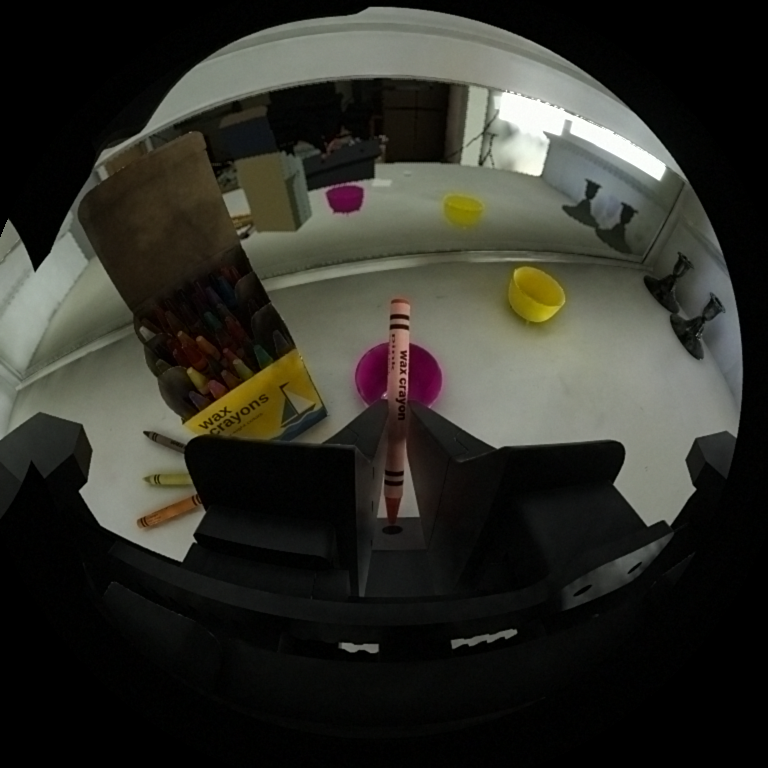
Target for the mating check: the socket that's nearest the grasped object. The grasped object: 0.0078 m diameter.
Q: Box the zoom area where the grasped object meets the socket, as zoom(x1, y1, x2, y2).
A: zoom(330, 460, 450, 580)
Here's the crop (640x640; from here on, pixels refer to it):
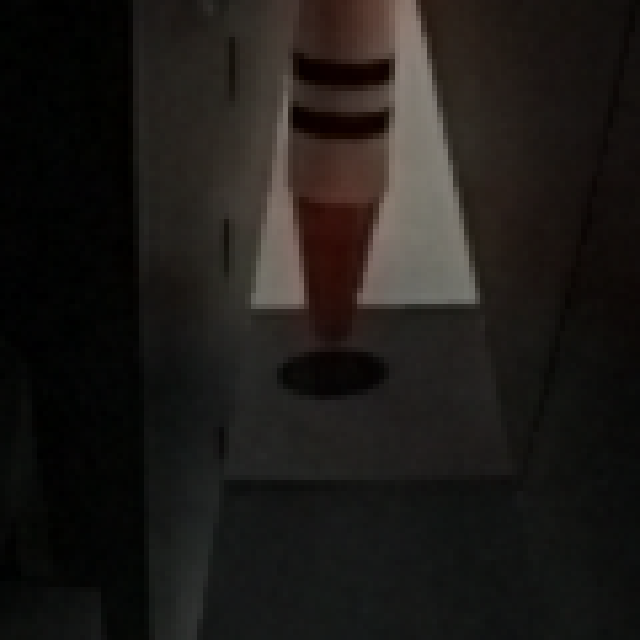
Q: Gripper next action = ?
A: Swing the grasped object's back end 5° left, pivoting on its leading end. Shift the grasped object 3.8 mm to the far side. Then push it straight in.
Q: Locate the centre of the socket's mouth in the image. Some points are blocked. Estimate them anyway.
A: [332, 372]
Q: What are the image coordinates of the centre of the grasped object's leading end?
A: [329, 337]
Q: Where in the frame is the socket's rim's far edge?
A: [331, 349]
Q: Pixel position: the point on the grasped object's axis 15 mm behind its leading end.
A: [338, 165]
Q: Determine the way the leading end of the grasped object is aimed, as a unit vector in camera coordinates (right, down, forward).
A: [-0.04, 1.00, -0.03]
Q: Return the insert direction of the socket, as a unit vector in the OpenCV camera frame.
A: [0.06, 1.00, -0.04]
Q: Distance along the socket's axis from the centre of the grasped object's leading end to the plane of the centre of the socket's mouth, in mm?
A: 5.2 mm
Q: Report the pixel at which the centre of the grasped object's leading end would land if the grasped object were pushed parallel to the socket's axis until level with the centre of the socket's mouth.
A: [333, 393]
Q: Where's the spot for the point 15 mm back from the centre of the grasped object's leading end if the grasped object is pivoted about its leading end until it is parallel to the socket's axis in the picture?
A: [319, 164]
